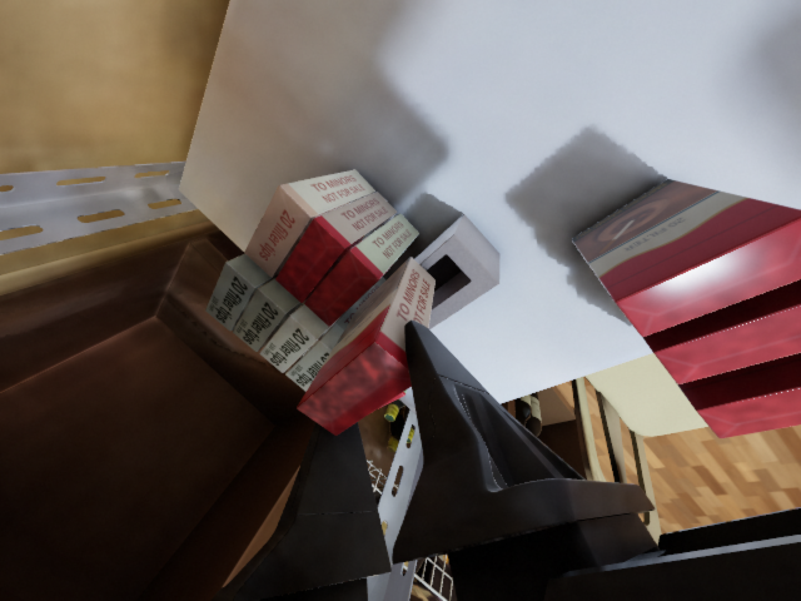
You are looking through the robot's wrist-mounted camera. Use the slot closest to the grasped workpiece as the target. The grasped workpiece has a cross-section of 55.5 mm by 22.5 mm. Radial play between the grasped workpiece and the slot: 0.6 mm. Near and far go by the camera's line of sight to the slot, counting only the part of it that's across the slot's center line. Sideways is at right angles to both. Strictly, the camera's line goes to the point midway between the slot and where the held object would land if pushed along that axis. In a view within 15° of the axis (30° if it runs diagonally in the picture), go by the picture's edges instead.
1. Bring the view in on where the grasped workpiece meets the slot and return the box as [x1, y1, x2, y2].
[270, 250, 510, 490]
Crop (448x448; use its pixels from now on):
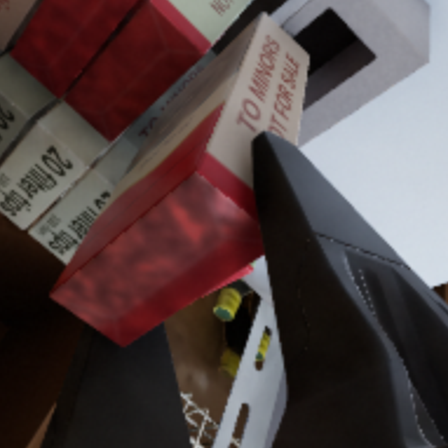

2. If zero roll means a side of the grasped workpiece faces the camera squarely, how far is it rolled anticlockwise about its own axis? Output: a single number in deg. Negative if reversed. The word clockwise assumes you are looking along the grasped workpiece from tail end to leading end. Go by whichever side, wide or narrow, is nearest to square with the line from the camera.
-22

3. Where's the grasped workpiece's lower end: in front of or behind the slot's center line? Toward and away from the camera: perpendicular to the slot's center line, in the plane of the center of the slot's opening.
behind

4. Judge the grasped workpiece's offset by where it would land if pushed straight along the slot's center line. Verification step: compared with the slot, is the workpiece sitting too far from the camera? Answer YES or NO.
YES

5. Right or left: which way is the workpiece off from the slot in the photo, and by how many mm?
Left, 18 mm

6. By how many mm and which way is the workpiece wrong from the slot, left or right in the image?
18 mm left

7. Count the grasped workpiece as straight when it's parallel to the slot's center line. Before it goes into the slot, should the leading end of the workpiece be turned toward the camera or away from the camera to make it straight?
toward

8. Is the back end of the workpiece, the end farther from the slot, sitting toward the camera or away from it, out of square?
Toward the camera

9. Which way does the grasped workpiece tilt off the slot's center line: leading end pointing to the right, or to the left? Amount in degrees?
left, 6°

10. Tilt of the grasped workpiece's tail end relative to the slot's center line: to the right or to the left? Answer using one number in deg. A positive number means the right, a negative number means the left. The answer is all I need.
6

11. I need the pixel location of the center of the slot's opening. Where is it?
[293, 79]

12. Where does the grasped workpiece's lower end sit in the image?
[233, 83]

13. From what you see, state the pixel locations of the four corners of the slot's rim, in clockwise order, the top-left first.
[221, 97], [329, 6], [378, 57], [264, 139]

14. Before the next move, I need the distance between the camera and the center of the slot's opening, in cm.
18.0 cm

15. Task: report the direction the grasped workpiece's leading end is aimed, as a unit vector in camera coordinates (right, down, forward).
[0.17, -0.47, 0.86]

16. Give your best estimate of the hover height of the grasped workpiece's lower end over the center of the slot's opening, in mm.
7 mm

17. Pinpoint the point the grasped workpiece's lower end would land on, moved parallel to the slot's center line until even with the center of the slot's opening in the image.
[239, 74]

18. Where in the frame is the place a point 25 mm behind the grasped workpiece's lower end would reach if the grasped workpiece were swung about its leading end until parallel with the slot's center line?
[208, 120]

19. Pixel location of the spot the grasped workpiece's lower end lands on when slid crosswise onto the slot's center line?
[289, 87]
